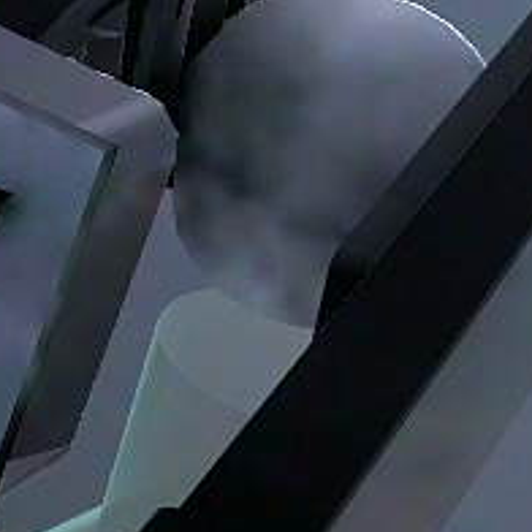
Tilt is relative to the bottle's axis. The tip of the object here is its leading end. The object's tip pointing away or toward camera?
away
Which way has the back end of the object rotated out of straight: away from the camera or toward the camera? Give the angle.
Toward the camera, 26°
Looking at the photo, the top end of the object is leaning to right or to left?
left
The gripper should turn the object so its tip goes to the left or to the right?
So the tip goes to the left.
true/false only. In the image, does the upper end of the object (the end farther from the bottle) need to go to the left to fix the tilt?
false
